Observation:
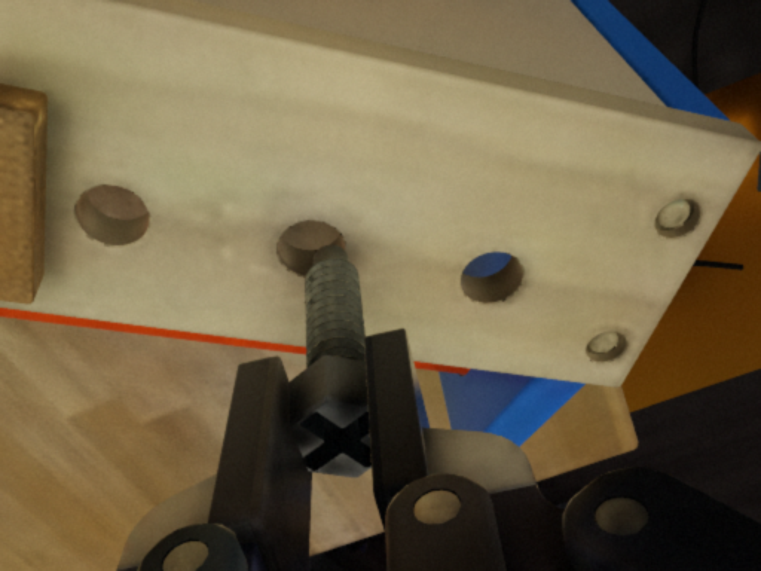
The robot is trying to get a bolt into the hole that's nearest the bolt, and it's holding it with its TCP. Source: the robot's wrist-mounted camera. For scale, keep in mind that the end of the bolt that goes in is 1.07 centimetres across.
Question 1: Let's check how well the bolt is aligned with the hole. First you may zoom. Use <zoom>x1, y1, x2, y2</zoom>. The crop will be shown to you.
<zoom>220, 170, 420, 370</zoom>
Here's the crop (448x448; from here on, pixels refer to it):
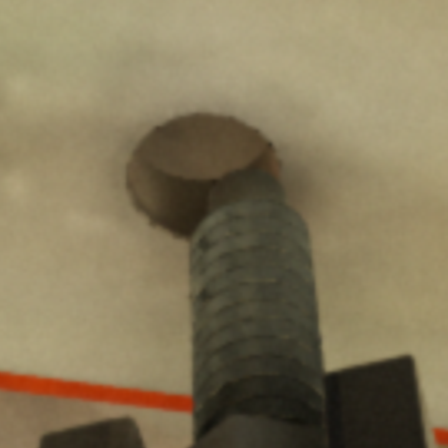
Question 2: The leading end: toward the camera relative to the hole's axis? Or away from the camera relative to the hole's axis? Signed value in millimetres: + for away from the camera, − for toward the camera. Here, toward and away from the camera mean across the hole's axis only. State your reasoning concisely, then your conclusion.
Leading end at (247, 197), hole at (204, 179)
Gap along the axis ≈ 0.4 mm
Pushed straight in, it lands at (246, 195)
Its miss has a component of 18.7 px away from the camera
Scale that way ≈ 8.74 px/mm
Offset = 18.7 / 8.74 = 2.1 mm
Answer: 2.1
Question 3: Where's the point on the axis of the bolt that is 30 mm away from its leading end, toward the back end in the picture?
(260, 408)
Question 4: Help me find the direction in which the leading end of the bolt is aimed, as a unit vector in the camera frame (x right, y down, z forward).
[-0.09, -0.59, 0.80]
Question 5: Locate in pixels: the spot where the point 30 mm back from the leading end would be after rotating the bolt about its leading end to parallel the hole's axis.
(264, 410)
